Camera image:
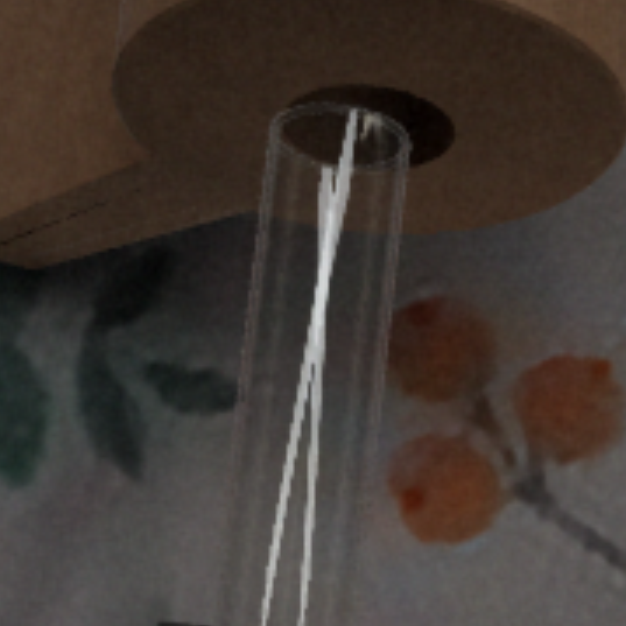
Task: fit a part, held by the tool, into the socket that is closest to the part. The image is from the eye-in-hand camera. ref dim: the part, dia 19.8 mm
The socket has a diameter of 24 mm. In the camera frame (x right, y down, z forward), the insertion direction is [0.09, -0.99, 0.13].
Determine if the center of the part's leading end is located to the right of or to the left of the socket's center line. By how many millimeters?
left, 3.7 mm
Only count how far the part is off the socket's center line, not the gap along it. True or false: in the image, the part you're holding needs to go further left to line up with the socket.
False
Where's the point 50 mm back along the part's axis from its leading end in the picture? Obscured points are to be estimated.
(298, 490)
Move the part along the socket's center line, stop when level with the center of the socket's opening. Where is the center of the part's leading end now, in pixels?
(341, 127)
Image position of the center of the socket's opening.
(367, 130)
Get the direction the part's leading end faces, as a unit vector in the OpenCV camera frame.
[0.11, -0.99, 0.11]
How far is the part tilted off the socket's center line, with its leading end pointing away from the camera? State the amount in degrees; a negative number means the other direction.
-1
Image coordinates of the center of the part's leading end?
(340, 136)
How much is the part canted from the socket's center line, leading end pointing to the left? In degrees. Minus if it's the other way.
-1
